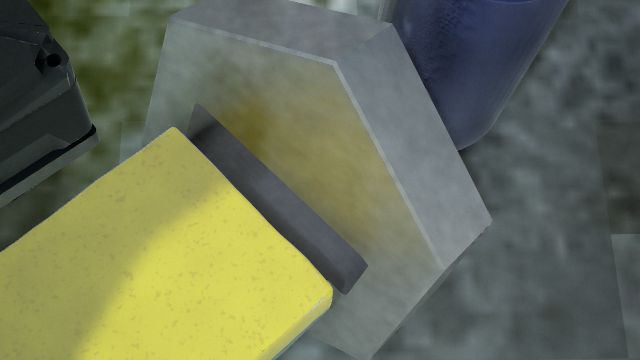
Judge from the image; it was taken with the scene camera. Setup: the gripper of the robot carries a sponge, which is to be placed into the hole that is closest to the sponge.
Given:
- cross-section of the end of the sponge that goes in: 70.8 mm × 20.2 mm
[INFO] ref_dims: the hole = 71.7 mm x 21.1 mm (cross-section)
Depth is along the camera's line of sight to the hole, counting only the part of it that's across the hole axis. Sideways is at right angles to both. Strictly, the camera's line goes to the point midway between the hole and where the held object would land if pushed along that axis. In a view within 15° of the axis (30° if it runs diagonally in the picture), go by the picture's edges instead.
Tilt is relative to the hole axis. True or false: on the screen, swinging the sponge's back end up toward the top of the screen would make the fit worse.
False

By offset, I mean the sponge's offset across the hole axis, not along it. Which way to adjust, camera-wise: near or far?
Near.

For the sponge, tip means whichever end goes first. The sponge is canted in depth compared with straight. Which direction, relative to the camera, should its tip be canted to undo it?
Away from the camera

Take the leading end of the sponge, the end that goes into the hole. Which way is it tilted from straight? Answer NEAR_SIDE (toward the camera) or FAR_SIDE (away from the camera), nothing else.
NEAR_SIDE
